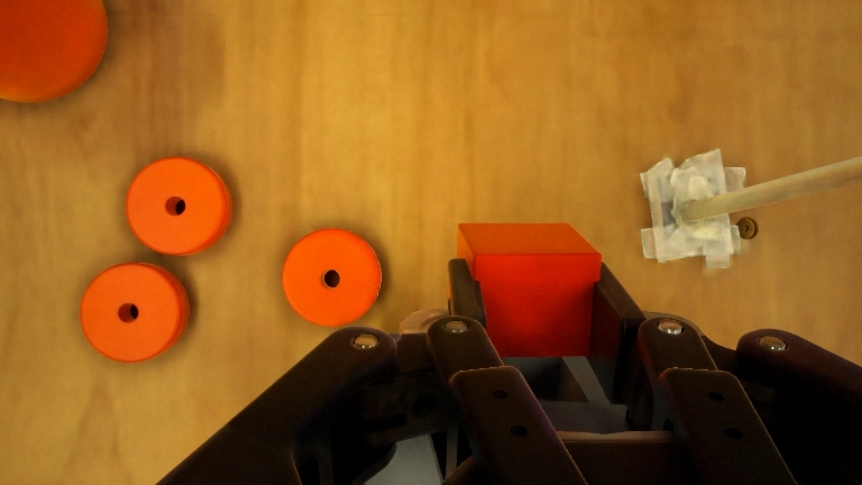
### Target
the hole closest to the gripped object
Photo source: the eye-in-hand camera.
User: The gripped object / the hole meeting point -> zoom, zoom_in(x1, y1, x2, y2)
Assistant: zoom_in(380, 185, 680, 485)
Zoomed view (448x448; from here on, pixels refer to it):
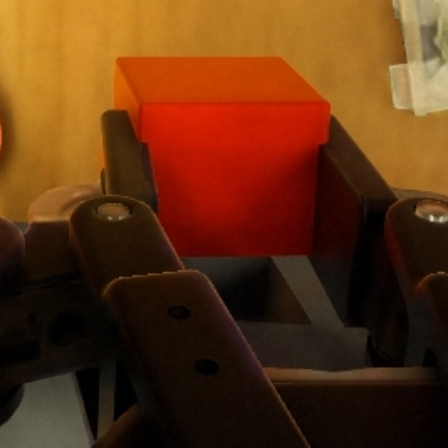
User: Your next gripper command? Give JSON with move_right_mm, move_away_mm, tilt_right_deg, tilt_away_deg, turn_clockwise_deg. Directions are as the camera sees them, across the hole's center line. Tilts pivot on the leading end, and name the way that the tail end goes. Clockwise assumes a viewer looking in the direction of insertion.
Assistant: {"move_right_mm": 0.2, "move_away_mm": 7.5, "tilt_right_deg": 3, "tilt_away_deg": 6, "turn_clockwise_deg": 2}
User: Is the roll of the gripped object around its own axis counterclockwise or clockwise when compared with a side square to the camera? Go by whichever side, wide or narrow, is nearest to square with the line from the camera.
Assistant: Counterclockwise
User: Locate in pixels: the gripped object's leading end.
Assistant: (208, 219)
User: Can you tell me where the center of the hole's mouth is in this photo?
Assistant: (202, 281)
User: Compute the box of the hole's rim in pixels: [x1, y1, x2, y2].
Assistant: [107, 245, 316, 325]
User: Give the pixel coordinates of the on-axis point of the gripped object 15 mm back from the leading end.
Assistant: (212, 145)
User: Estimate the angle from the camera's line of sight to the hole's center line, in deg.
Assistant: 69
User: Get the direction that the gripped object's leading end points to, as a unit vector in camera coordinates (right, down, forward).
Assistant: [-0.01, 0.96, 0.27]
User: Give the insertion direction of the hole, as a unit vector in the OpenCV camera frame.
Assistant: [-0.08, 0.98, 0.17]
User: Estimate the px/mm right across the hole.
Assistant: 5.0
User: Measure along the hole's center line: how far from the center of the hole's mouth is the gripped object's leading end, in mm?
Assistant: 15.4 mm
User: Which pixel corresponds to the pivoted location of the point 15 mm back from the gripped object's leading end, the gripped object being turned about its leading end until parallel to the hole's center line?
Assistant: (216, 143)
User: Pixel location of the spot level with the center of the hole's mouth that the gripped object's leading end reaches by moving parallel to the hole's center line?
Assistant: (200, 295)
